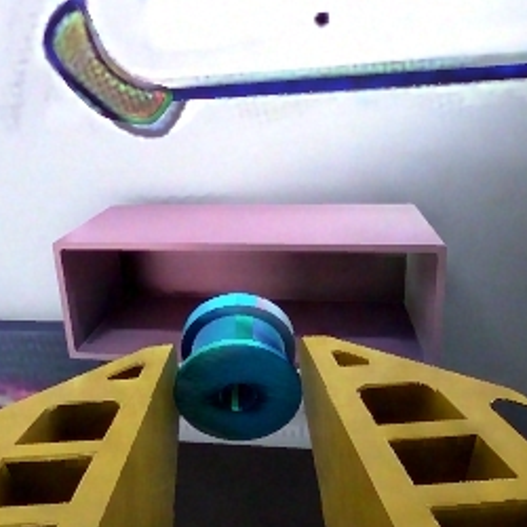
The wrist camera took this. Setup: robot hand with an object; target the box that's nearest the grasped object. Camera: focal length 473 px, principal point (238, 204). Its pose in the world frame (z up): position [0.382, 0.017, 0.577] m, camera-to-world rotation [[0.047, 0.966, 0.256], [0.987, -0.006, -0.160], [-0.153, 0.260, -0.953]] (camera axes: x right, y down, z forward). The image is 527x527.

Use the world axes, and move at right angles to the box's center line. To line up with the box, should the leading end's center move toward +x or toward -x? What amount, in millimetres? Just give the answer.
0 mm
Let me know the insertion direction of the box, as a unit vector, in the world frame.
[0.00, 0.00, -1.00]
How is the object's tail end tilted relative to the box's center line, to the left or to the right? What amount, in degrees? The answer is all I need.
right, 10 degrees
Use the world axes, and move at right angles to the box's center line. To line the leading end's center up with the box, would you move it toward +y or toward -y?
-y
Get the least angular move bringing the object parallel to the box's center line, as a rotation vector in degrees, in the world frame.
[8, -9, 0]
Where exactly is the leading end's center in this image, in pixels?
(238, 340)
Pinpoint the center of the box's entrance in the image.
(239, 307)
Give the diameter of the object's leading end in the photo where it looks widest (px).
111 px
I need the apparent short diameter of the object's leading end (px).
88 px
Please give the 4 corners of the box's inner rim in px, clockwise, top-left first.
(58, 248), (438, 251), (431, 369), (74, 352)
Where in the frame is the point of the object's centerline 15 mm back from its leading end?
(237, 394)
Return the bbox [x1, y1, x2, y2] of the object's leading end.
[183, 293, 294, 382]
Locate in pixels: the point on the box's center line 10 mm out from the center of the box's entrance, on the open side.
(232, 328)
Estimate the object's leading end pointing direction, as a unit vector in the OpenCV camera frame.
[0.01, -0.40, 0.91]
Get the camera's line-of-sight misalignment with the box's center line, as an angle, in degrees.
29 degrees
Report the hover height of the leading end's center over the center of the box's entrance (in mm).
15 mm
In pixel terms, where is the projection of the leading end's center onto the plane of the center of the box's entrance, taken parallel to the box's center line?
(247, 307)
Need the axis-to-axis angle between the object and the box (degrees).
12 degrees
